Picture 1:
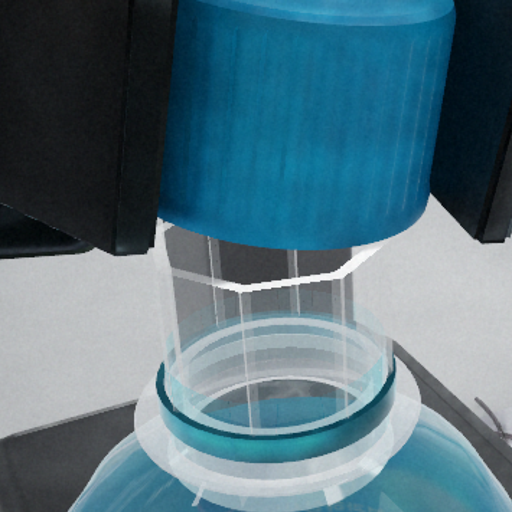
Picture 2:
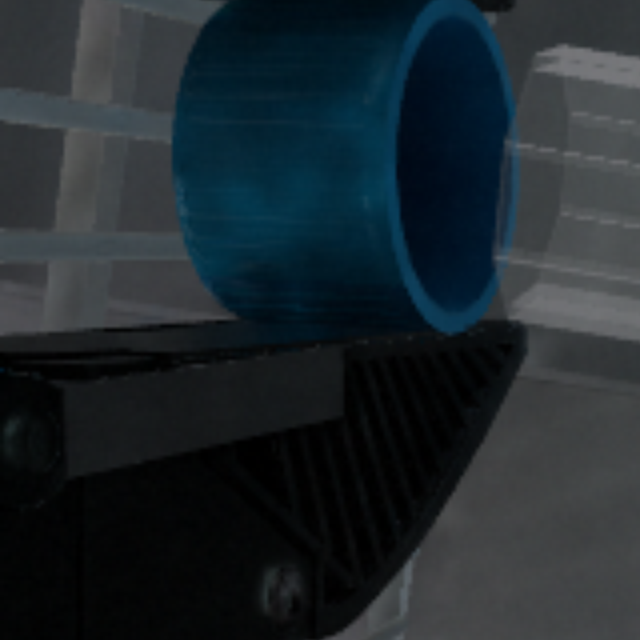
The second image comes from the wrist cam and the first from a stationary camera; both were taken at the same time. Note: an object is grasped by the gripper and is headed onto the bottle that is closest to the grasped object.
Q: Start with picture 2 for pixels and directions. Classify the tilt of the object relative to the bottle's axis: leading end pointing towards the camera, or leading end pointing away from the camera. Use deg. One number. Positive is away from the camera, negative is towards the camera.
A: -6

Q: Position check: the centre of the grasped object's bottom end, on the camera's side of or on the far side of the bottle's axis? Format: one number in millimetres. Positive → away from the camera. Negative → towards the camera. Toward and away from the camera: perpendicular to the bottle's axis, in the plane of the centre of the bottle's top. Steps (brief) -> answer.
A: Picture 2: leading end at (459,165), bottle at (535,181)
Picture 1: leading end at (273,175), bottle at (268,235)
Let g be the gap along the axis, d the offset away from picture 2's camera, and s the offset downward in picture 2
s ≈ -0.3 mm
In picture 2 it looks 6.9 mm out along the axis: 0.97 g - 0.24 d = 6.9
In picture 1 it looks 0.8 mm across the axis (right is positive): 0.35 d + 0.94 s = 0.8
Solving: g = 7.9 mm, d = 3.1 mm
Answer: 3.1

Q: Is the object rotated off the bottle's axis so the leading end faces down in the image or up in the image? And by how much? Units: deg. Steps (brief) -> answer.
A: Leading end at (459,165)
20 mm back along its center line: (253,160)
If it were straight, that would be at (245,130)
The difference has a component of 28.7 px down in the image
At about 10.7 px/mm, that's 28.7 / 10.7 = 2.7 mm
Its back end leans asin(2.7 / 20) = 8° that way, so its leading end points up in the image
Answer: Up, 8°
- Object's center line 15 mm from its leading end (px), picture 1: (290,29)
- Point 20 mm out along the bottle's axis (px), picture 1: (256,48)
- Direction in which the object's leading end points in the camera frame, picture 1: [-0.16, 0.88, 0.45]
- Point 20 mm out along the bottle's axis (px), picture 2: (317,145)
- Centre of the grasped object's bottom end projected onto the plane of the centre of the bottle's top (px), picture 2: (543,179)
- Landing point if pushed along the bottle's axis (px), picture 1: (277,246)

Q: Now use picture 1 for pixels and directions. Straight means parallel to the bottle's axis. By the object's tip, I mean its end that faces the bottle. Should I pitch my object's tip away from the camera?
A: No.

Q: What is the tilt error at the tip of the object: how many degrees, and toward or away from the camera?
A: 3° away from the camera
